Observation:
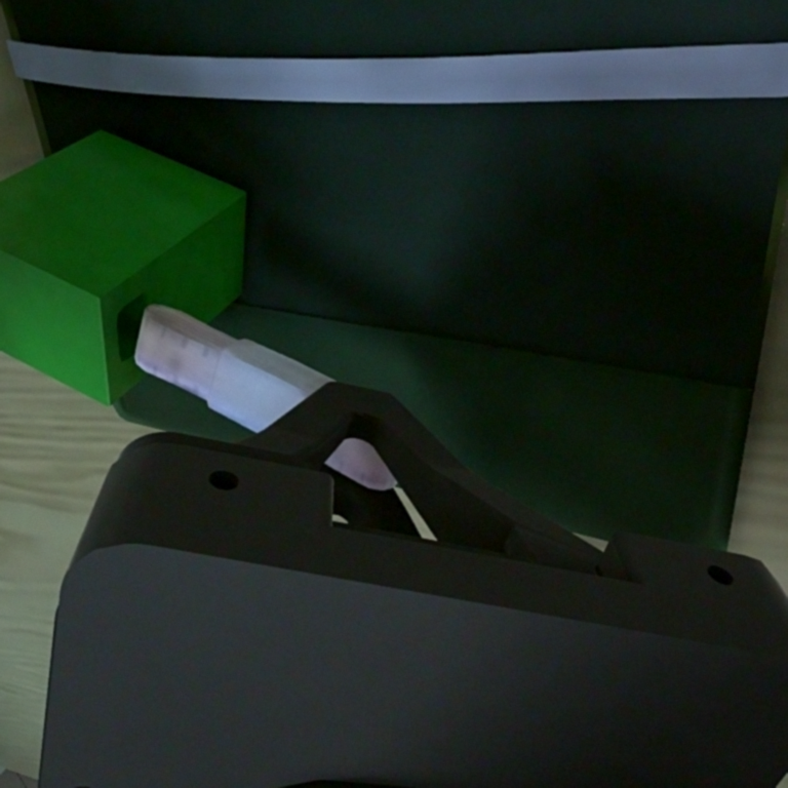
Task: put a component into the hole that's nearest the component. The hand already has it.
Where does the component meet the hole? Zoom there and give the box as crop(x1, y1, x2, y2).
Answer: crop(10, 220, 330, 540)
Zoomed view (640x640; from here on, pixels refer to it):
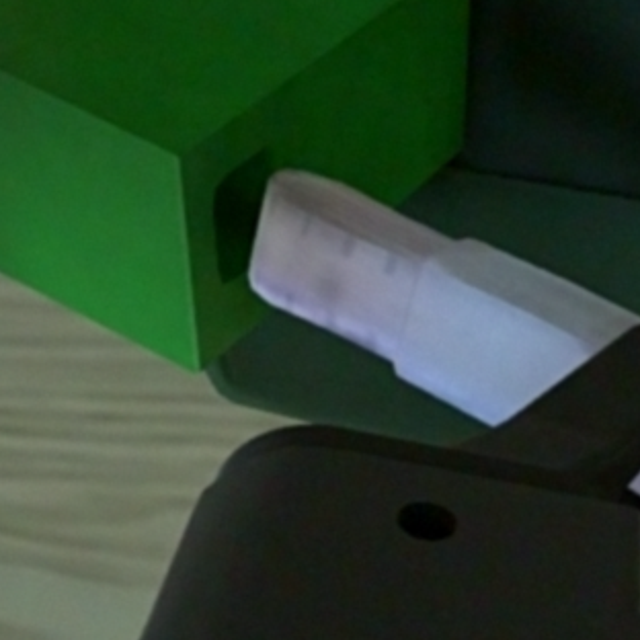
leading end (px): [268, 224]
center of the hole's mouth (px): [250, 213]
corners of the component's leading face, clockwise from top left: [259, 177], [300, 162], [277, 267], [236, 286]
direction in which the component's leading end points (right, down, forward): [-0.89, -0.42, 0.19]
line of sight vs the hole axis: 59.8 deg
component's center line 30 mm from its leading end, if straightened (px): [504, 339]
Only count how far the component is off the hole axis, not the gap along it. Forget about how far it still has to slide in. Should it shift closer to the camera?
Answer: No
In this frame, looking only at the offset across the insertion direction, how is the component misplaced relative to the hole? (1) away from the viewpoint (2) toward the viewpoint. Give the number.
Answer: 2
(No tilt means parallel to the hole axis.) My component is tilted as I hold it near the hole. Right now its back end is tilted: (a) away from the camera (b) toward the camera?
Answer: a
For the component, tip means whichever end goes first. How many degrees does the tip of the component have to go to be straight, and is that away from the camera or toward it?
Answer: 2.1°, away from the camera
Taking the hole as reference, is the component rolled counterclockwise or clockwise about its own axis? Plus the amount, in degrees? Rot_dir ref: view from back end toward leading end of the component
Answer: clockwise, 19.0 deg
